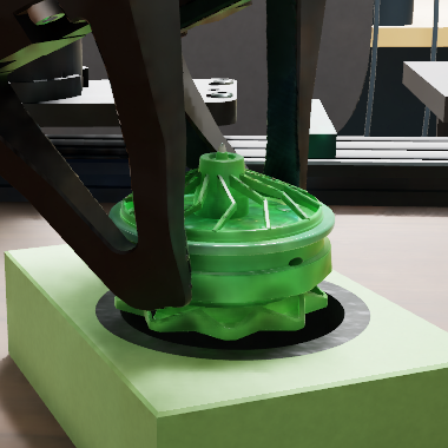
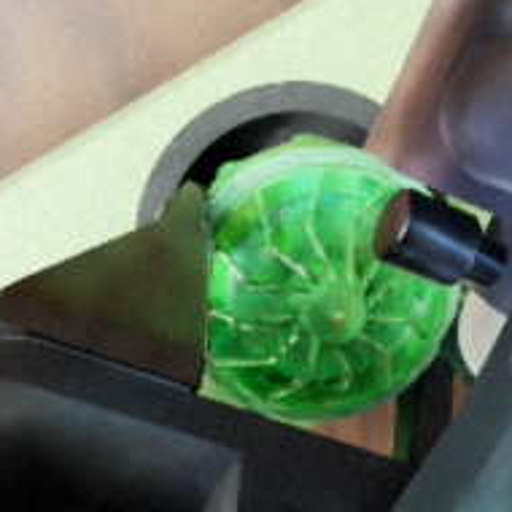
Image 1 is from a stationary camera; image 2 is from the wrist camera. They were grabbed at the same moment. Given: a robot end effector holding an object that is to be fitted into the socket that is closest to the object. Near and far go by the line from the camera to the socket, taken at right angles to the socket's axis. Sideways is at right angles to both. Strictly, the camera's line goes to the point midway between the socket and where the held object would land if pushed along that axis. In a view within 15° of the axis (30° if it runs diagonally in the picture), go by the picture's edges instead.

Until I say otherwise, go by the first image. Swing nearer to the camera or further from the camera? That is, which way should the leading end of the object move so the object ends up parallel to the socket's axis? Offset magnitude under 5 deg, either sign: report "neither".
neither
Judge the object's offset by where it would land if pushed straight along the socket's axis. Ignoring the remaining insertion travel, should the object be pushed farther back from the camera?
Yes.
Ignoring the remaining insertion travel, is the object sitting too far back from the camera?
No.
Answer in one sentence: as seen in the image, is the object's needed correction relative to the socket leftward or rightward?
Its needed correction is rightward.
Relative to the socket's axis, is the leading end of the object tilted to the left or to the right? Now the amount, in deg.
0 deg
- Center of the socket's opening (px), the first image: (231, 307)
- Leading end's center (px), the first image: (219, 300)
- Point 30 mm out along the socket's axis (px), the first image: (233, 183)
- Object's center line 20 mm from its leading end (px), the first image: (220, 218)
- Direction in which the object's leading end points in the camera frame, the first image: [0.01, 0.96, 0.30]
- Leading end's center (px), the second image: (304, 256)
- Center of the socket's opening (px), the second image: (296, 241)
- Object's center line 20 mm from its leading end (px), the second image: (322, 288)
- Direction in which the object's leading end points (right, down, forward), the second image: [-0.17, -0.27, 0.95]
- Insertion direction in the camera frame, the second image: [-0.16, -0.27, 0.95]
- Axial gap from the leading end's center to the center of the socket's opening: 0.2 cm
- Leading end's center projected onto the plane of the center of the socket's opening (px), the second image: (303, 253)
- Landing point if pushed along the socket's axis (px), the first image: (219, 309)
